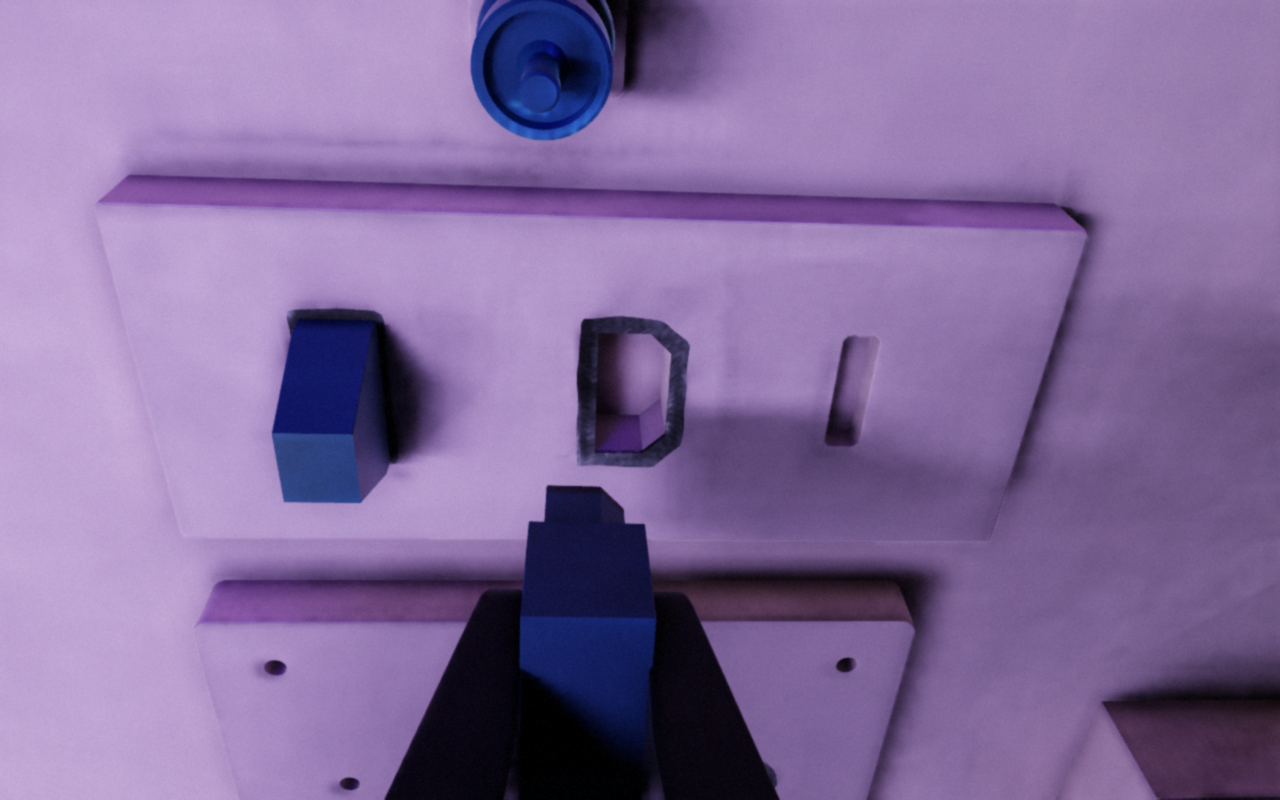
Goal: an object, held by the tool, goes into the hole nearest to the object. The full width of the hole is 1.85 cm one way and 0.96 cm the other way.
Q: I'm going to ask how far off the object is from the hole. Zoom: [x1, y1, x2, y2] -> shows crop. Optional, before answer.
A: [230, 110, 920, 800]
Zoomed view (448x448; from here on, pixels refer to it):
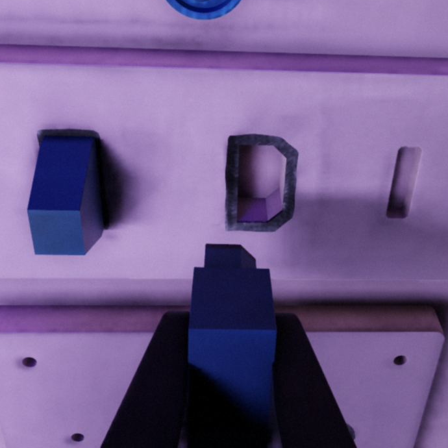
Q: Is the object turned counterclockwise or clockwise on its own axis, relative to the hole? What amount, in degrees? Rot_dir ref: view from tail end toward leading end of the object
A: Clockwise, 1 degree
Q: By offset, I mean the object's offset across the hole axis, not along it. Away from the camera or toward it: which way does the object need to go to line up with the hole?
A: toward
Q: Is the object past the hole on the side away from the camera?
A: Yes
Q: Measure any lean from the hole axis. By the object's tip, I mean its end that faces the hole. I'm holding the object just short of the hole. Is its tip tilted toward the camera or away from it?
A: Away from the camera.
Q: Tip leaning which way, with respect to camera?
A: Away from the camera.
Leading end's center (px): (229, 288)
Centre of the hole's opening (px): (261, 185)
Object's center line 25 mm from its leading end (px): (229, 389)
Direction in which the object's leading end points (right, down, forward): [-0.06, -0.41, 0.91]
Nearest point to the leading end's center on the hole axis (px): (268, 262)
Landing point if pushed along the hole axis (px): (228, 209)
